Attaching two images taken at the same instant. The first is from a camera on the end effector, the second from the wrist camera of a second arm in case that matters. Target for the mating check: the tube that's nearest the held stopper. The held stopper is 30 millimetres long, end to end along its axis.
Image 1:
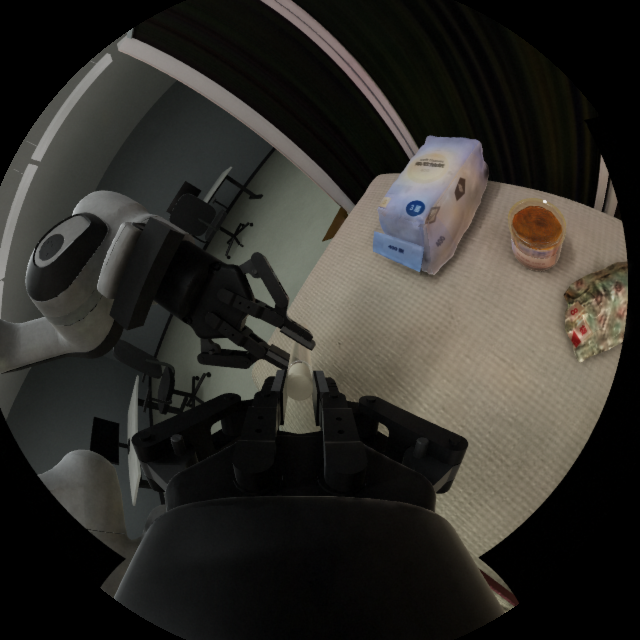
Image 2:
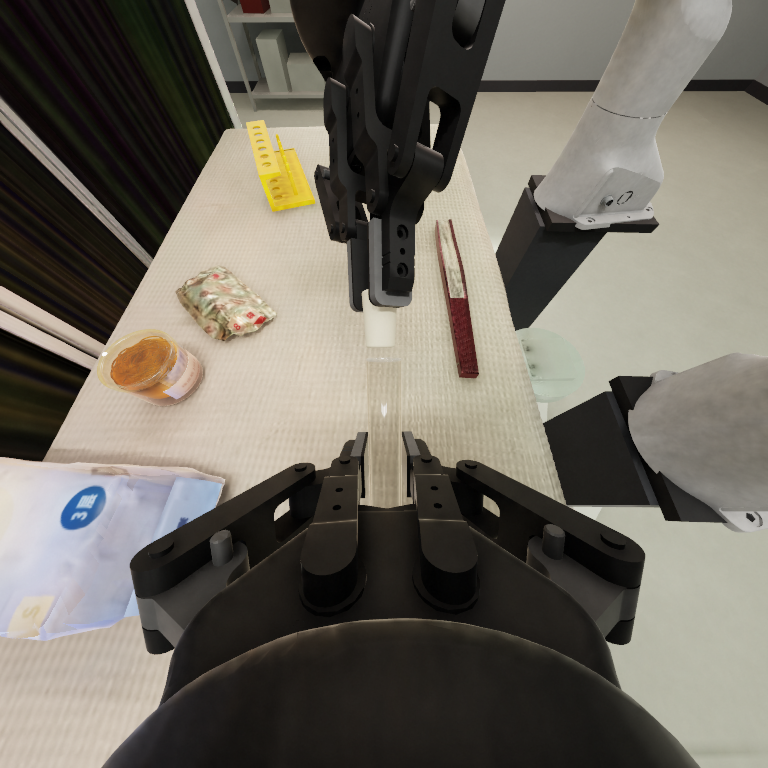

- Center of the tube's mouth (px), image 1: (299, 372)
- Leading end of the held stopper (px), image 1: (299, 372)
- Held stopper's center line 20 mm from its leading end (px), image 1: (299, 382)
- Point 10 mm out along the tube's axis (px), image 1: (299, 376)
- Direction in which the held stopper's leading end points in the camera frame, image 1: [-0.07, -0.15, 0.99]
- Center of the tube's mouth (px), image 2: (383, 358)
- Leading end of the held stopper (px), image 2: (380, 347)
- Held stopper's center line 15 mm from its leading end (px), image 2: (380, 320)
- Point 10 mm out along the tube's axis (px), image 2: (383, 340)
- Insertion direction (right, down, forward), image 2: [0.01, 0.99, 0.17]
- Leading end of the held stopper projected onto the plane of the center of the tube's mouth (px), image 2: (380, 358)
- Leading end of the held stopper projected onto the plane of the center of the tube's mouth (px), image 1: (299, 369)
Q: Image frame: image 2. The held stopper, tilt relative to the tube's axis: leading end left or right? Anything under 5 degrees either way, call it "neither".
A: neither
